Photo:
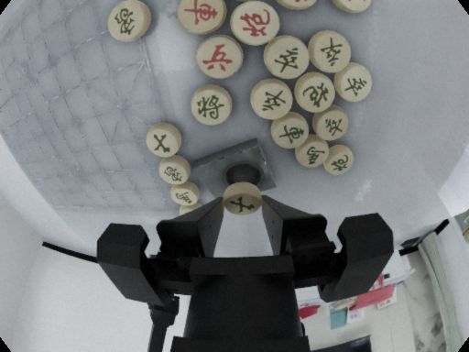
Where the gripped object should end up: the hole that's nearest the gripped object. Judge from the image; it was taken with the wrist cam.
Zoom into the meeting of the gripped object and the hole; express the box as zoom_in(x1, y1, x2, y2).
zoom_in(200, 130, 300, 230)
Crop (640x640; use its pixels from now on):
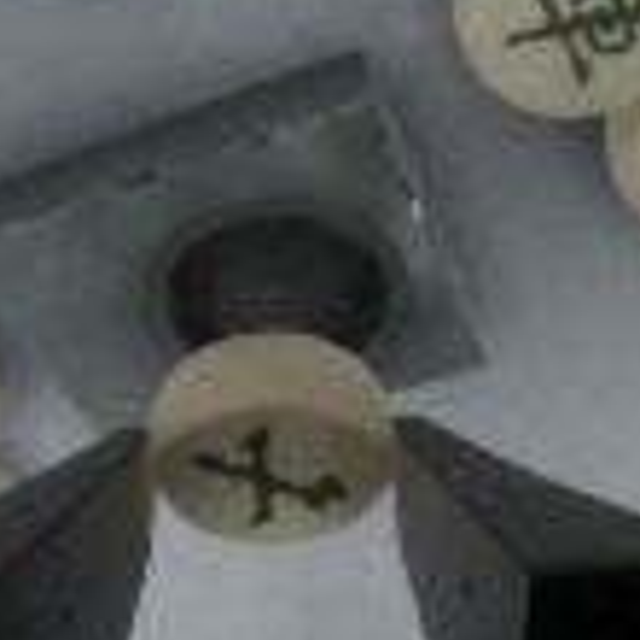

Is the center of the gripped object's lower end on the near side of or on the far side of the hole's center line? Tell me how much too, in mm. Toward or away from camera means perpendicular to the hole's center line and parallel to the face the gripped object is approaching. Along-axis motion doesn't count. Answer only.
5.2 mm to the near side

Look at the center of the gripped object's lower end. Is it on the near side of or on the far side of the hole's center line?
near side

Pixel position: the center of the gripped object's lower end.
(271, 409)

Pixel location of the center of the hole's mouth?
(276, 303)

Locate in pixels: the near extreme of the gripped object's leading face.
(270, 328)

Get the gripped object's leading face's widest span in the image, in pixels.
230

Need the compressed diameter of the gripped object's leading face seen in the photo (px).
151

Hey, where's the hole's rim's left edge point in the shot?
(164, 303)

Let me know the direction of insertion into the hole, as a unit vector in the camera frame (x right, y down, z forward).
[0.03, -0.69, 0.72]

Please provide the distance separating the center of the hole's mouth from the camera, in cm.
21.3 cm

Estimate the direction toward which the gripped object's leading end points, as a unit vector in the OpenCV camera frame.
[0.02, -0.70, 0.72]

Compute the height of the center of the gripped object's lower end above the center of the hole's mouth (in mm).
28.6

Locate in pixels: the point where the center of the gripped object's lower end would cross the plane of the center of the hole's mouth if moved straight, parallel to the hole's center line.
(270, 280)
